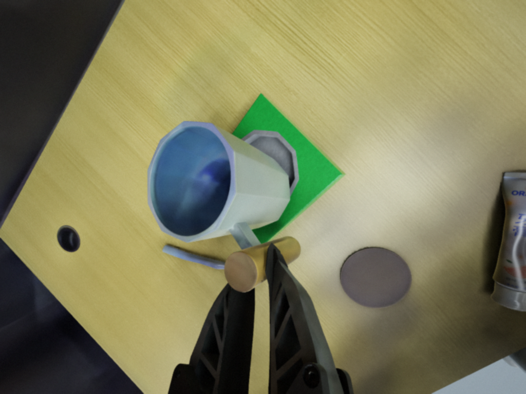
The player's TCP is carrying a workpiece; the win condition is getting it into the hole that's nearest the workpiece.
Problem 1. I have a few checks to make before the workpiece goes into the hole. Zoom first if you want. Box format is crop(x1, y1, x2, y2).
crop(170, 90, 350, 270)
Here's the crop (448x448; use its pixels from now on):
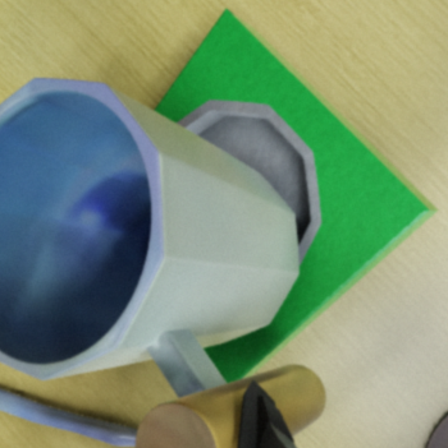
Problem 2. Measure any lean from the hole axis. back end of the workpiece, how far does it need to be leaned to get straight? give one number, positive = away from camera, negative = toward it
+3°
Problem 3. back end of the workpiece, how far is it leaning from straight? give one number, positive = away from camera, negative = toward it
-3°
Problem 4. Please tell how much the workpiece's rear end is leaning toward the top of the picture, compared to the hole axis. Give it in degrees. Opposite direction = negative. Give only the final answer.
+9
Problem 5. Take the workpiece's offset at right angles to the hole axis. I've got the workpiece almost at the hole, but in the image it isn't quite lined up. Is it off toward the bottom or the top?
bottom
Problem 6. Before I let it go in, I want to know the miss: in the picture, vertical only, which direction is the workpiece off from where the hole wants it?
Down
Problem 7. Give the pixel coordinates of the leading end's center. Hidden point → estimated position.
[216, 253]
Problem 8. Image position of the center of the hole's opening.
[222, 204]
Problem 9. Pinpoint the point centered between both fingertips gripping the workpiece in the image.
[220, 392]
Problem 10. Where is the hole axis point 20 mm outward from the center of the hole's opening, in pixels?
[200, 203]
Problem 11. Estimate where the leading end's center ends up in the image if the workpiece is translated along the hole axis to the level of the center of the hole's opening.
[226, 252]
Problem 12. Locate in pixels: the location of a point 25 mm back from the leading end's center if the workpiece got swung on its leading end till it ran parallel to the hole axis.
[186, 258]
